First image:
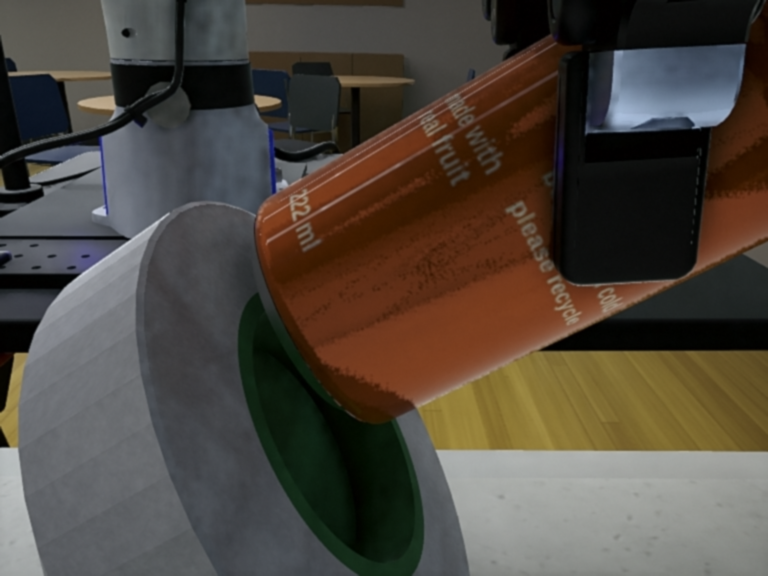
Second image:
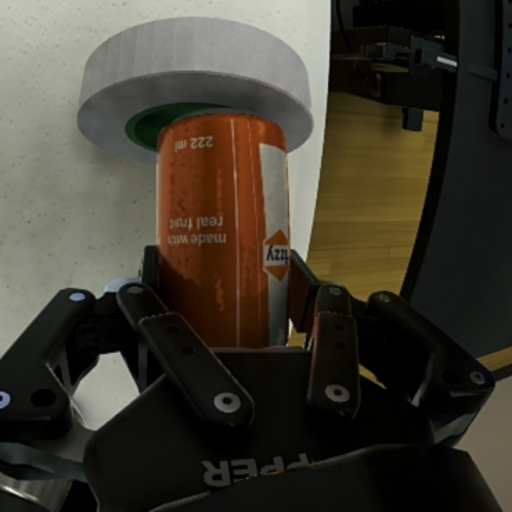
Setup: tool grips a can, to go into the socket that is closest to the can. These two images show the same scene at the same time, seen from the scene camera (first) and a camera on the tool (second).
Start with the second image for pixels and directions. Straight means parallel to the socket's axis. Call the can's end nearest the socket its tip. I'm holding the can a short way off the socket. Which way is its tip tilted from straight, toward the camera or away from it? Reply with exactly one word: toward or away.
toward

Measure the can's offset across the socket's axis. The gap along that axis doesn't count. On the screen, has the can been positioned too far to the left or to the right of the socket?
It has been positioned too far to the right.

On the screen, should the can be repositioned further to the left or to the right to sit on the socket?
It should be repositioned further to the left.

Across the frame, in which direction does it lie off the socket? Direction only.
right

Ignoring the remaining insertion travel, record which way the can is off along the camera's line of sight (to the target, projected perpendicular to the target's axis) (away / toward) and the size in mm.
Toward, 21.3 mm

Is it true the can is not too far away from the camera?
Yes

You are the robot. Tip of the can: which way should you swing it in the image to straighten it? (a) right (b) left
a
